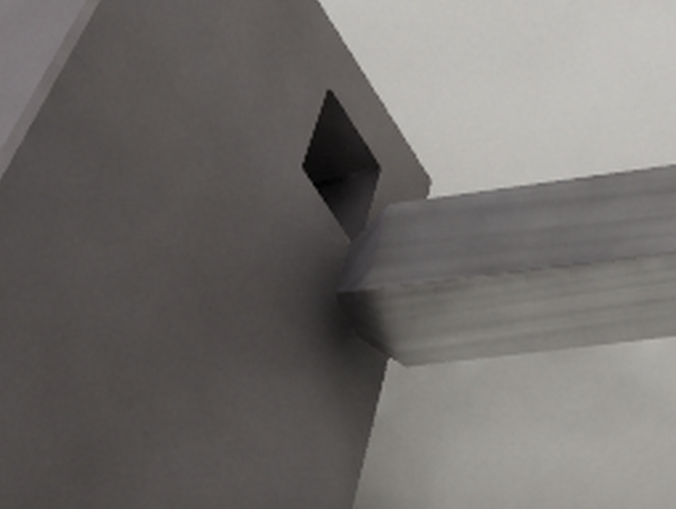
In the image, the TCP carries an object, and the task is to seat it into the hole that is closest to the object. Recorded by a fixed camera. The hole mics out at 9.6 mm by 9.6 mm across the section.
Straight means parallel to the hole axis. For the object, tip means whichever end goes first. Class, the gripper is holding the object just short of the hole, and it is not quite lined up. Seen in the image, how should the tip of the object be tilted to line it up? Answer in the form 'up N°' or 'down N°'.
down 6.7°
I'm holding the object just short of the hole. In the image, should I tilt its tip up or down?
Down
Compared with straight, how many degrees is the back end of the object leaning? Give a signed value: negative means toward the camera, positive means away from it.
+4.5°
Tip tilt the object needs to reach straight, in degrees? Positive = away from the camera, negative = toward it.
+4.5°
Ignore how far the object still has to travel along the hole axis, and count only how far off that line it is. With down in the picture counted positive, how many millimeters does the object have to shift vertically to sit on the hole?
-9.5 mm
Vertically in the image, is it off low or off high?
Low
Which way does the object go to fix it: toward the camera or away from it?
Away from the camera, 4.0 mm.
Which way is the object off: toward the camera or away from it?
Toward the camera, 4.0 mm.
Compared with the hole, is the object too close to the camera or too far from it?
Too close
